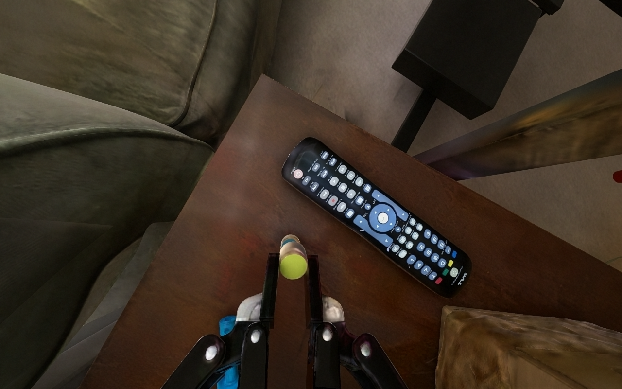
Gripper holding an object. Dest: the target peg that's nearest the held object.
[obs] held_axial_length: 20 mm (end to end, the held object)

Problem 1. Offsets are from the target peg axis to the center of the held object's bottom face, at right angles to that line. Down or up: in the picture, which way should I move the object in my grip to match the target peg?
down

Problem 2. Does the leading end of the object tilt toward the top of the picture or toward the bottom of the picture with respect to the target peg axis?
Up

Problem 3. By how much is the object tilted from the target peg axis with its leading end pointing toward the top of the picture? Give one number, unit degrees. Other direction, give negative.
11

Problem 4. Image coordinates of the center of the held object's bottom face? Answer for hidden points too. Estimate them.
(292, 253)

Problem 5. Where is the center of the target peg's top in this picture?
(291, 247)

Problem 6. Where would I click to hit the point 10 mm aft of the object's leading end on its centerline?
(293, 259)

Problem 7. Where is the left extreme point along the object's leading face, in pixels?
(279, 253)

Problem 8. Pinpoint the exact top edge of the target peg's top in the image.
(291, 236)

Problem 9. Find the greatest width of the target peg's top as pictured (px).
21 px

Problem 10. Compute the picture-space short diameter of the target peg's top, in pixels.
20 px

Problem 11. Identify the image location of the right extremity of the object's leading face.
(305, 253)

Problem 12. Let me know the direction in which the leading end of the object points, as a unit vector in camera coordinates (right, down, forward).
[-0.12, -0.11, 0.99]

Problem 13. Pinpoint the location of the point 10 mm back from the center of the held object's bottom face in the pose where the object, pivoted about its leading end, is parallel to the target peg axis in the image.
(293, 256)

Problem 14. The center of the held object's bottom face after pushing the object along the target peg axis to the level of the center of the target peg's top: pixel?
(291, 245)

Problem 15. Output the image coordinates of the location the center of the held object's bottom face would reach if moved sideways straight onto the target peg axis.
(292, 256)
